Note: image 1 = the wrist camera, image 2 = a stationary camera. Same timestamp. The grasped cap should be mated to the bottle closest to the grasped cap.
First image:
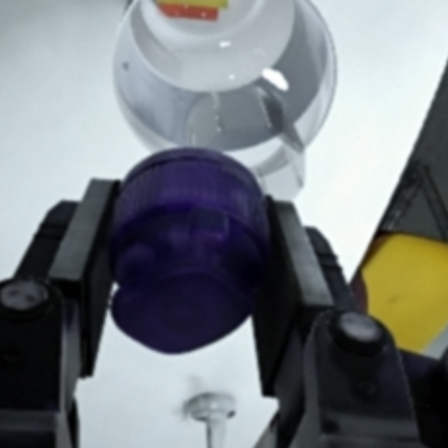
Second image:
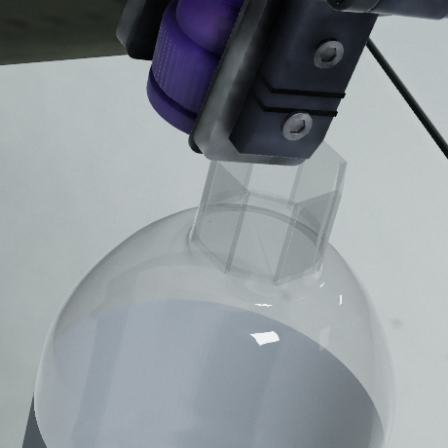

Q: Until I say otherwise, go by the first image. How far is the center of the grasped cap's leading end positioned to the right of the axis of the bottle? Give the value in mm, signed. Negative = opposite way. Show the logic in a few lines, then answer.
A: Leading end at (190, 211), bottle at (248, 177)
Gap along the axis ≈ 5.4 mm
Pushed straight on, it lands at (189, 195)
Its miss has a component of 60.9 px to the left
Scale that way ≈ 4.58 px/mm
Offset = 60.9 / 4.58 = 13.3 mm
Final answer: -13.3

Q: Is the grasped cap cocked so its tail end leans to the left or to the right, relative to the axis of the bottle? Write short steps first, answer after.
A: Leading end at (190, 211)
20 mm back along its center line: (186, 281)
If it were straight, that would be at (193, 282)
The difference has a component of 6.8 px to the left
At about 5.51 px/mm, that's 6.8 / 5.51 = 1.2 mm
Its tail end leans asin(1.2 / 20) = 3° that way, so its leading end points to the right
Final answer: left

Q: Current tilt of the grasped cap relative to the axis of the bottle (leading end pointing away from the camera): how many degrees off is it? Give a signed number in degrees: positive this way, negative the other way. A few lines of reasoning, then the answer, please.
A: Leading end at (190, 211)
20 mm back along its center line: (186, 281)
If it were straight, that would be at (193, 282)
The difference has a component of 1.6 px nearer to the camera
At about 3.66 px/mm, that's 1.6 / 3.66 = 0.4 mm
Its tail end leans asin(0.4 / 20) = 1° that way, so its leading end points further from the camera
Final answer: +1

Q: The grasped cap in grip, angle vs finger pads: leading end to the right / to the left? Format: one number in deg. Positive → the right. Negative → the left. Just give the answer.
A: 0

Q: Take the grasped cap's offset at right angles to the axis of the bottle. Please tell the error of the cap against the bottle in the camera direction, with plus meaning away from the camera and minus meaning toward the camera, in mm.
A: +2.8 mm

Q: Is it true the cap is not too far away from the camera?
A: No
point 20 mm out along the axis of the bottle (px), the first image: (262, 241)
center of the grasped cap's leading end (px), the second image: (230, 101)
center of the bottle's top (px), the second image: (280, 161)
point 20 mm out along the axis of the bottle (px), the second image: (302, 75)
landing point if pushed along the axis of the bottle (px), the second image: (225, 124)

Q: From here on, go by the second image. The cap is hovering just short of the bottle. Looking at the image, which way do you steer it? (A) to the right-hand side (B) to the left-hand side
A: A

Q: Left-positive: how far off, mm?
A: 11.7 mm
